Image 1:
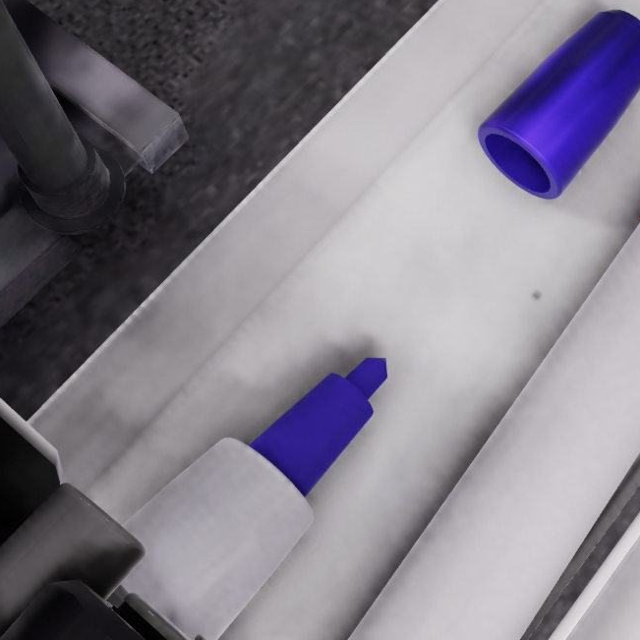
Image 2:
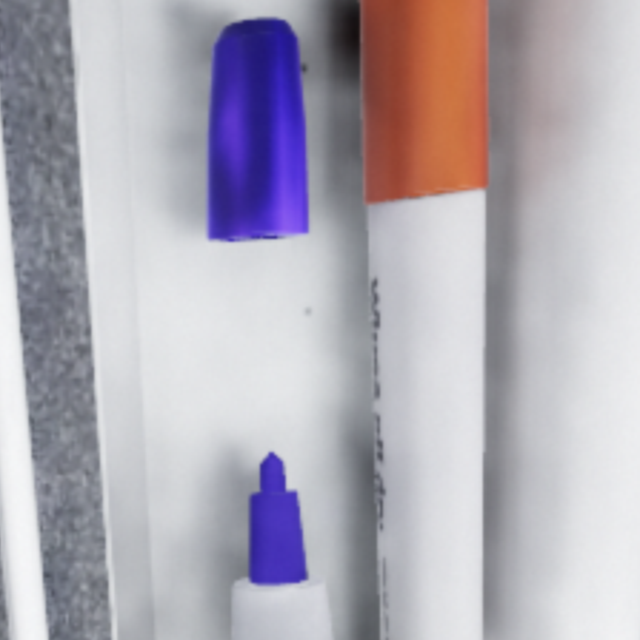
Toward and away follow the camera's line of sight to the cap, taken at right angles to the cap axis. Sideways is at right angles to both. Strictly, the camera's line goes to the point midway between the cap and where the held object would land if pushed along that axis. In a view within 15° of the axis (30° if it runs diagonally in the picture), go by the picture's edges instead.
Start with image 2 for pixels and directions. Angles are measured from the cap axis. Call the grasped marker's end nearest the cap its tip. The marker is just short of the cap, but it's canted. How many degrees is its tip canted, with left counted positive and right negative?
+3°
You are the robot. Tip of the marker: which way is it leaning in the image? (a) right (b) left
b
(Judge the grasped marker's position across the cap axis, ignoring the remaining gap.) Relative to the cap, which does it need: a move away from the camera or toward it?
toward
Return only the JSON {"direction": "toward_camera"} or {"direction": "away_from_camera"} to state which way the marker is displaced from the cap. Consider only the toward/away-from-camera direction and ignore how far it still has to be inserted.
{"direction": "away_from_camera"}
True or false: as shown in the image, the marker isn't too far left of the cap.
True
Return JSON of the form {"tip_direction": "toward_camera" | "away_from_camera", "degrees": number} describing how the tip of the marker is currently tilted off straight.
{"tip_direction": "away_from_camera", "degrees": 8}
